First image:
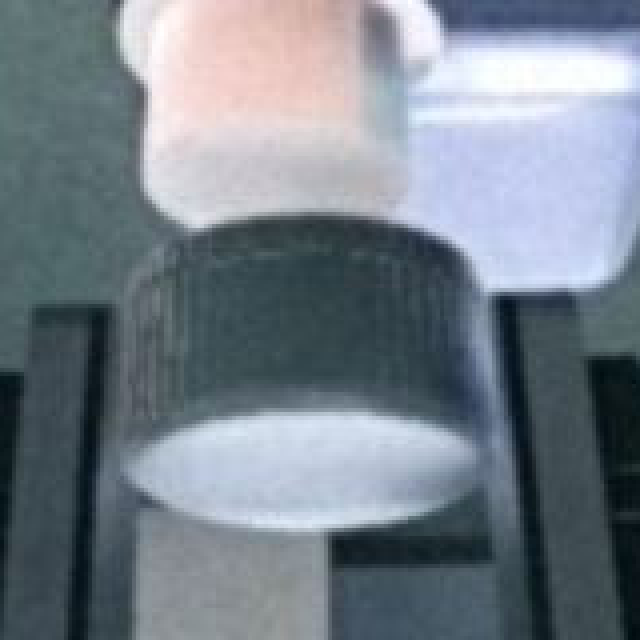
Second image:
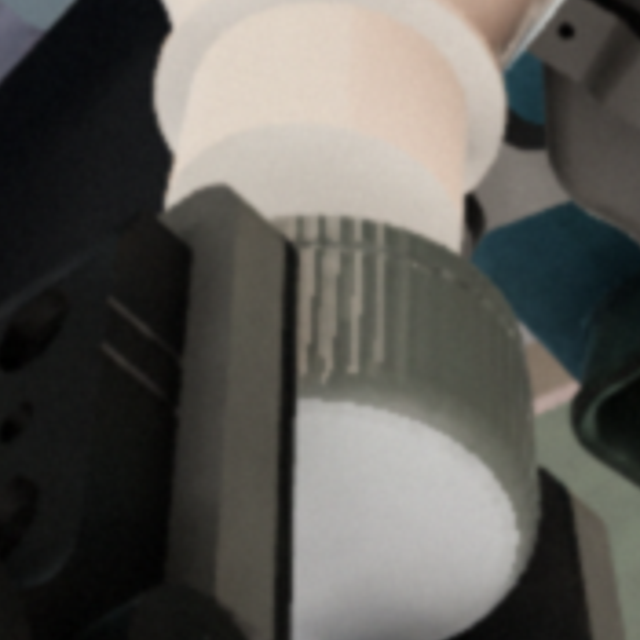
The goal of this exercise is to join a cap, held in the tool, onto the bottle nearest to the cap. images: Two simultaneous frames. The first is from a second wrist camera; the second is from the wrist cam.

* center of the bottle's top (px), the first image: (276, 186)
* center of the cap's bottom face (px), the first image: (306, 297)
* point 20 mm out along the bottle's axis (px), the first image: (274, 387)
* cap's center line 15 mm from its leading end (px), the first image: (309, 453)
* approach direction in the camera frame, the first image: [-0.03, -0.81, 0.58]
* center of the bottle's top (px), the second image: (311, 235)
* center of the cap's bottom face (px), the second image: (324, 359)
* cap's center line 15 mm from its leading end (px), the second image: (313, 516)
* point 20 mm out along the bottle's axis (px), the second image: (283, 427)
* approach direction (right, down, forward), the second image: [0.06, -0.56, 0.83]
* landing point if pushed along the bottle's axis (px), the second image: (338, 252)
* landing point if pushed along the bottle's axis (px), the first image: (306, 183)

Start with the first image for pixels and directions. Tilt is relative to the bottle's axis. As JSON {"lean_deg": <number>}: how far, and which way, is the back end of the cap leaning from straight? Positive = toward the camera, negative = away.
{"lean_deg": 3}

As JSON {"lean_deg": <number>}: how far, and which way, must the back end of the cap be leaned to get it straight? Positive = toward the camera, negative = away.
{"lean_deg": -3}

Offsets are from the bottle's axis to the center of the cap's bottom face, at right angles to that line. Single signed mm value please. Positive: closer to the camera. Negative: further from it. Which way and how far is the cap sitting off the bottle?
0.7

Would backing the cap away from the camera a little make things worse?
No
